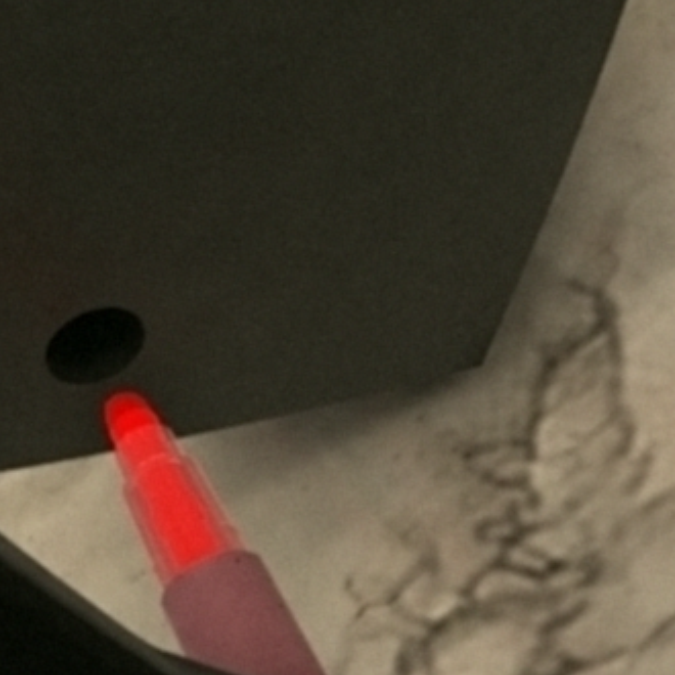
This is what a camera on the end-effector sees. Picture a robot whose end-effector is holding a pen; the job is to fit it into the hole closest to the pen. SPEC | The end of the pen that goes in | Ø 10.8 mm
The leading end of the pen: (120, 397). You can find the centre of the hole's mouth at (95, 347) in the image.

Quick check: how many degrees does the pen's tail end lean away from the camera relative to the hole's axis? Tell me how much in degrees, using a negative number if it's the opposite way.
0
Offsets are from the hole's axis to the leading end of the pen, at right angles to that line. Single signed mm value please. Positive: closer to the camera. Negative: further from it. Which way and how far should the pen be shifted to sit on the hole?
6
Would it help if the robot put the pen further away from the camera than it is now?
No
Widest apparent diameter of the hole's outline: 106 px
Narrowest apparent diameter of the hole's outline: 69 px
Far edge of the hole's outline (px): (110, 377)
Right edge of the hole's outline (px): (143, 323)
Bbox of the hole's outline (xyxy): [44, 307, 144, 384]
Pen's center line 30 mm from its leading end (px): (228, 614)
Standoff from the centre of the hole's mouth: 3 mm
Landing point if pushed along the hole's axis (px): (111, 379)
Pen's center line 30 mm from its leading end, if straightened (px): (229, 614)
